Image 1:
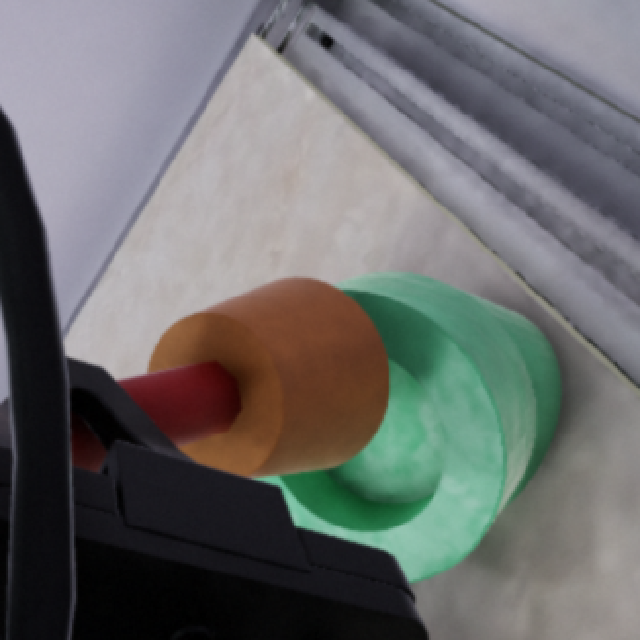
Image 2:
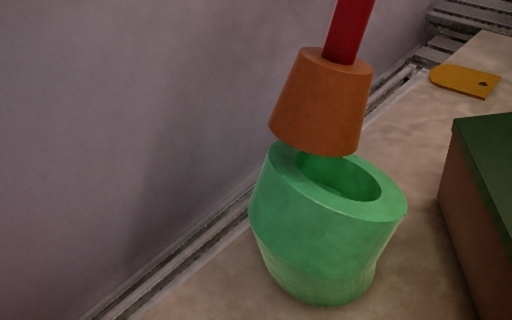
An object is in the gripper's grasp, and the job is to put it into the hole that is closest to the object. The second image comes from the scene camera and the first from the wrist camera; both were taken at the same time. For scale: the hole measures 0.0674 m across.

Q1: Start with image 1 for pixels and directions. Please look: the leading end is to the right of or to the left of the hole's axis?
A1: Left
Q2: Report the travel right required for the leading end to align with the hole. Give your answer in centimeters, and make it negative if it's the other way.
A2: 0.8
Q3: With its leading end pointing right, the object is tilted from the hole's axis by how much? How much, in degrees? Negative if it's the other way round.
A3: 5
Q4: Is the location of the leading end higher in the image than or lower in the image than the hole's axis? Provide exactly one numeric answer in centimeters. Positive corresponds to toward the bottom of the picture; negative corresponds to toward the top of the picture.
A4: -2.8
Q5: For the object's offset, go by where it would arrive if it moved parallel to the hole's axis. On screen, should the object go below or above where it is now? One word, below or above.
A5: below
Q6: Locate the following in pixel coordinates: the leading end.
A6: (299, 372)
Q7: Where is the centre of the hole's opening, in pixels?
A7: (349, 438)
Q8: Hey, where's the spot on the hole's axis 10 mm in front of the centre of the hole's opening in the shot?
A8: (339, 447)
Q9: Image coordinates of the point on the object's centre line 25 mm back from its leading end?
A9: (260, 383)
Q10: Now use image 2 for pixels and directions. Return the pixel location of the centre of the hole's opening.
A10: (337, 173)
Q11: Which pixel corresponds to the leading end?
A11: (312, 132)
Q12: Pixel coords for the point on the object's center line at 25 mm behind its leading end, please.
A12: (323, 99)
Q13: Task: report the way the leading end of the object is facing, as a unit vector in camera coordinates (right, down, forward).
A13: [-0.21, 0.84, 0.51]
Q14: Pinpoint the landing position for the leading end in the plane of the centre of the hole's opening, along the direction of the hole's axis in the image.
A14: (299, 162)
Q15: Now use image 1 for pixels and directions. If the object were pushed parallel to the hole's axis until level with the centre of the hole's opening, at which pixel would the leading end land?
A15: (329, 357)
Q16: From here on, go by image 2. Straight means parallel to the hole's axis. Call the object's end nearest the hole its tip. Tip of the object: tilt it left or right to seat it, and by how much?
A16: Left by 4°
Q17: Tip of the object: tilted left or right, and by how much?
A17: Right by 4°
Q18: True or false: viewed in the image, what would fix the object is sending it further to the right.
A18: True
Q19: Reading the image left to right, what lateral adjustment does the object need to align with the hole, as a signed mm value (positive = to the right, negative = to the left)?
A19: +28 mm
